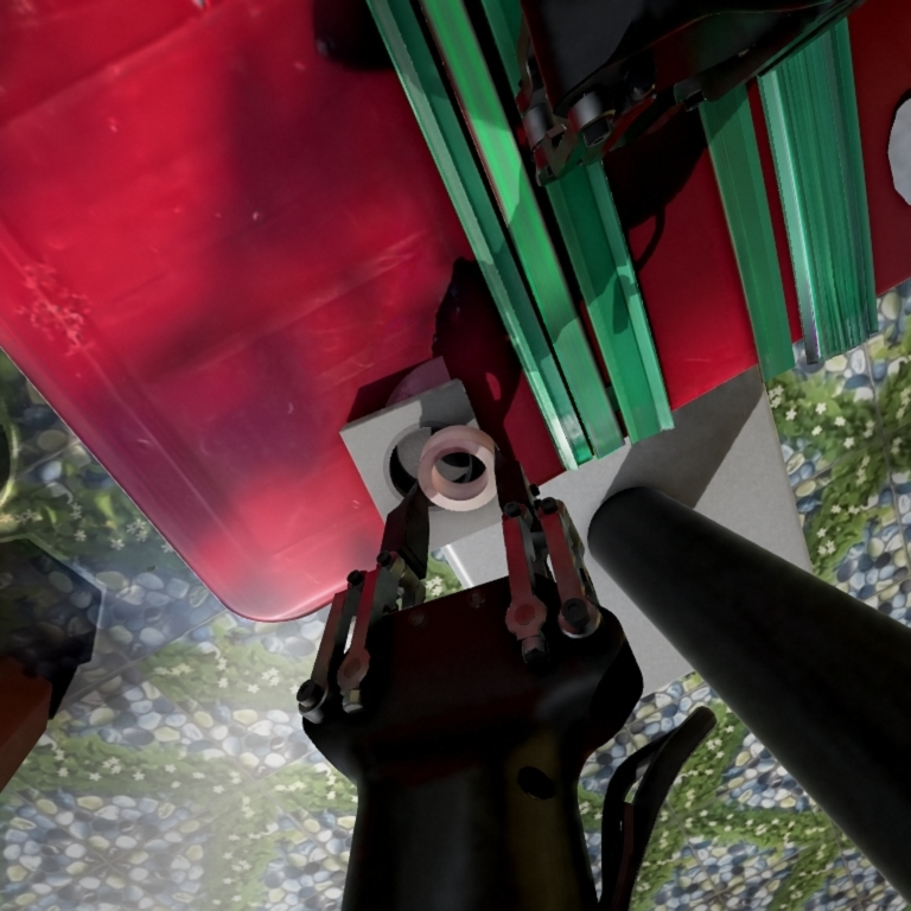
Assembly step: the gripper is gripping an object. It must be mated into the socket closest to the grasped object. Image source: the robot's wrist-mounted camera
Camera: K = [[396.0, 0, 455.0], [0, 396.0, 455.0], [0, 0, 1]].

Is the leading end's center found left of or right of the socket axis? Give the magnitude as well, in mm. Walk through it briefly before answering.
Leading end at (460, 460), socket at (431, 467)
Gap along the axis ≈ 6.8 mm
Pushed straight in, it lands at (458, 457)
Its miss has a component of 29.4 px right
Scale that way ≈ 1.82 px/mm
Offset = 29.4 / 1.82 = 16.2 mm
Final answer: Right, 16.2 mm
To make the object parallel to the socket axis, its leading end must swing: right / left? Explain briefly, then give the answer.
Leading end at (460, 460)
10 mm back along its center line: (460, 470)
If it were straight, that would be at (463, 466)
The difference has a component of 4.4 px left
At about 1.96 px/mm, that's 4.4 / 1.96 = 2.2 mm
Its rear end leans asin(2.2 / 10) = 13° that way, so its leading end points right
Final answer: Left
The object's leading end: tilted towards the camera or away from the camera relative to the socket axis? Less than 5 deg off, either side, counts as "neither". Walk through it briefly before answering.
If it were straight, the object would be seen about 18° from end-on
It's seen about 29° from end-on
Its rear end leans 29 - 18 = 11° away from the camera, so its leading end points towards the camera
Final answer: Towards
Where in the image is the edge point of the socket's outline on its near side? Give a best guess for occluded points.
(416, 429)
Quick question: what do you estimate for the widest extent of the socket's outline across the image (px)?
83 px
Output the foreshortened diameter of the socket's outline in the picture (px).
79 px
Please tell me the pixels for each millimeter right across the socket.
1.8
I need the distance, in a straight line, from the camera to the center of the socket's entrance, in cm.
21.7 cm
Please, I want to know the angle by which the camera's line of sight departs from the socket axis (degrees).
17 deg
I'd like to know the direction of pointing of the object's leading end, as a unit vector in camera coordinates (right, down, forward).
[0.03, -0.48, 0.88]
